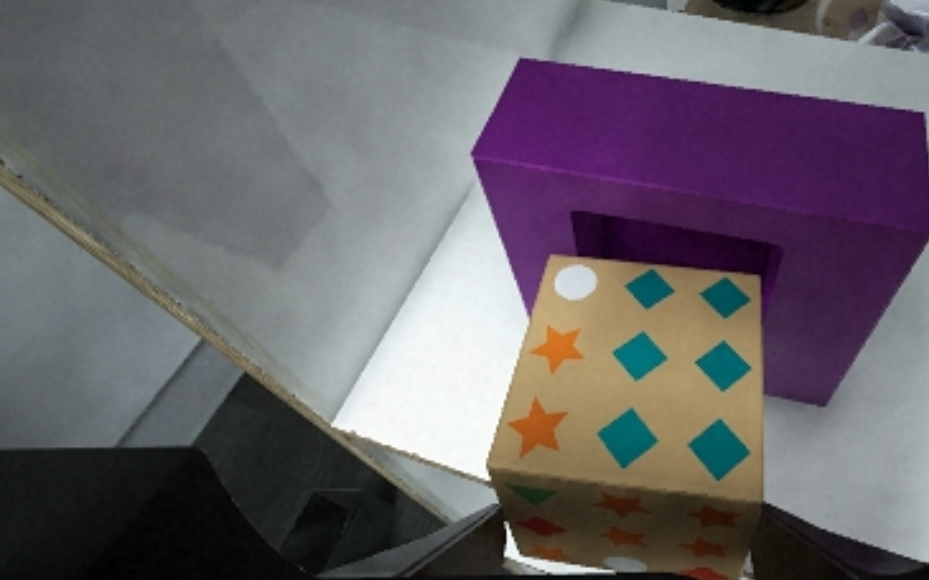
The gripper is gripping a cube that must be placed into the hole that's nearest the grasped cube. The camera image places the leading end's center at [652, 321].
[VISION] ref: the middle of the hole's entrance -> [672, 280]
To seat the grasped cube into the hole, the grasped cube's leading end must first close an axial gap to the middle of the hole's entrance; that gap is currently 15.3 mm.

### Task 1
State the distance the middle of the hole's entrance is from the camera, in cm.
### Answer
20.1 cm
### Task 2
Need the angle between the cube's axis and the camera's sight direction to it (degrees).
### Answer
56 deg
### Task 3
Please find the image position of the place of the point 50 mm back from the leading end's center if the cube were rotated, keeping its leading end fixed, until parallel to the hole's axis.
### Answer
[611, 505]
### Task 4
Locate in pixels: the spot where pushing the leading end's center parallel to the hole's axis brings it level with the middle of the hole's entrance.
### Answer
[662, 277]
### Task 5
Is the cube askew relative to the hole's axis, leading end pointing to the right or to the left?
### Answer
Left
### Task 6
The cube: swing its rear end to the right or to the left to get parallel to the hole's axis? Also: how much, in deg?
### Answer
Left, 4 deg
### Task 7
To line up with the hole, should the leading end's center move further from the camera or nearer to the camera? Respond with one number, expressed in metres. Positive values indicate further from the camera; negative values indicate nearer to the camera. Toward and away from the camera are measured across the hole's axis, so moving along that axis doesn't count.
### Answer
0.0005
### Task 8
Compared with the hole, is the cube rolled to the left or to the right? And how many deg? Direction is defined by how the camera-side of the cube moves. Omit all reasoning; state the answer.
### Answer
0 deg
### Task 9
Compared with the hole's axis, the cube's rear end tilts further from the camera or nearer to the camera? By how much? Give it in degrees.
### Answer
Nearer, 10 deg
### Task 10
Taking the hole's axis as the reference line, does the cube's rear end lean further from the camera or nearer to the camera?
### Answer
Nearer
